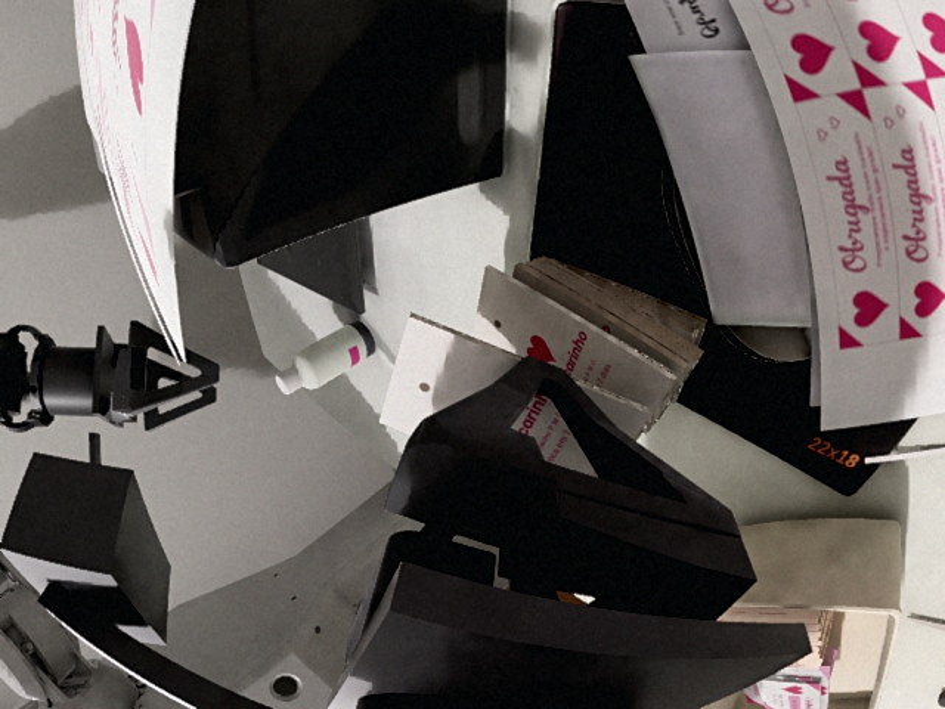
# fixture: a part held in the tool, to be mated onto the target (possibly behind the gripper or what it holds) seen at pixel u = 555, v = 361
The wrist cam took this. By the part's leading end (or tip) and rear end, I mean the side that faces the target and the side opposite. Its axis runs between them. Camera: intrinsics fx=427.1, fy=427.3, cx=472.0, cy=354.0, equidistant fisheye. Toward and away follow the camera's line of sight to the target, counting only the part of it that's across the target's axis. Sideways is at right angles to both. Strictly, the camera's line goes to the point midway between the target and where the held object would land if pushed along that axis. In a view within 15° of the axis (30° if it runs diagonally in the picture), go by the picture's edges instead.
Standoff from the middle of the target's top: 39.0 mm
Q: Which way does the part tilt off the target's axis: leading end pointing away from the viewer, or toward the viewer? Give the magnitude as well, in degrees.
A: Away, 22 degrees
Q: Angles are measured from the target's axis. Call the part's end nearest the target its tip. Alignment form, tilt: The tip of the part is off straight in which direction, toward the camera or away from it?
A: The tip is off straight by 22° away from the camera.
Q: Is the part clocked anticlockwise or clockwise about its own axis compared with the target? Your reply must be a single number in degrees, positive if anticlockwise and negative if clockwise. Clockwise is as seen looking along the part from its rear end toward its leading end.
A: -5
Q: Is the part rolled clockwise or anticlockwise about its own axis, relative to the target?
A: Clockwise
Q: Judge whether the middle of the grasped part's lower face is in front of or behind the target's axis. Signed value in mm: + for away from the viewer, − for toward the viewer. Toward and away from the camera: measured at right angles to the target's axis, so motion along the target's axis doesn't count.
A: -2.5
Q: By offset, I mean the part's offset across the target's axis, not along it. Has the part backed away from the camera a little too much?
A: No
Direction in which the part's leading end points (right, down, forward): [0.19, -0.47, 0.86]
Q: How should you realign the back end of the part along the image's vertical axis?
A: Tilt it up
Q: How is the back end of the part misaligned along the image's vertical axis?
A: Tilted down
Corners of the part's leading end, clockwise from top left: (410, 311), (650, 408), (586, 495), (381, 417)
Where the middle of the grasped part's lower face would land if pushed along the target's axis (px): (564, 364)
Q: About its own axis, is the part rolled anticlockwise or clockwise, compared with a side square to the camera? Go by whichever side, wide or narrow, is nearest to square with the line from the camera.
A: Clockwise
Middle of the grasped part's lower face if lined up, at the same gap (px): (500, 411)
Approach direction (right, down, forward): [0.64, -0.45, 0.62]
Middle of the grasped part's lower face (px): (509, 415)
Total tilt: 30 degrees
